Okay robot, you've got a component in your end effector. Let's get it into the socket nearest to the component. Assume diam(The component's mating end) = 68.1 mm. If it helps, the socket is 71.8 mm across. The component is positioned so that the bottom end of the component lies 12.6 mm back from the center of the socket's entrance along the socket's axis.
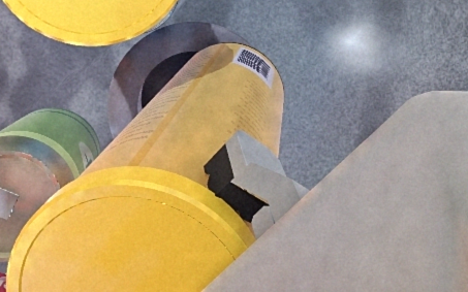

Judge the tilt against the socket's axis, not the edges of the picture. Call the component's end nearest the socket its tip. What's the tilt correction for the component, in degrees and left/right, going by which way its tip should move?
14° left
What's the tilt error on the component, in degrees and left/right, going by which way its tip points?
14° right
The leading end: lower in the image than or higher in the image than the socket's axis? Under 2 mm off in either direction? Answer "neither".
Higher
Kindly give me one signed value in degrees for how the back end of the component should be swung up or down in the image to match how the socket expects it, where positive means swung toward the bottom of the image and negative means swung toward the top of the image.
-9°
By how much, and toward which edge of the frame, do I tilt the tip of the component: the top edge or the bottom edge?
9° toward the bottom edge
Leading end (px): (230, 94)
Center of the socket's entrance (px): (193, 106)
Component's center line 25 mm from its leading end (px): (224, 106)
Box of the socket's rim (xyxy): [137, 51, 248, 161]
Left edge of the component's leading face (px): (177, 91)
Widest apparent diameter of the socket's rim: 111 px
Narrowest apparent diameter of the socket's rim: 108 px
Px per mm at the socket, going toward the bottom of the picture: 1.5
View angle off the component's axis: 18°
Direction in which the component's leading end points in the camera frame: [0.12, -0.19, 0.98]
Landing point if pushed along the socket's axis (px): (228, 92)
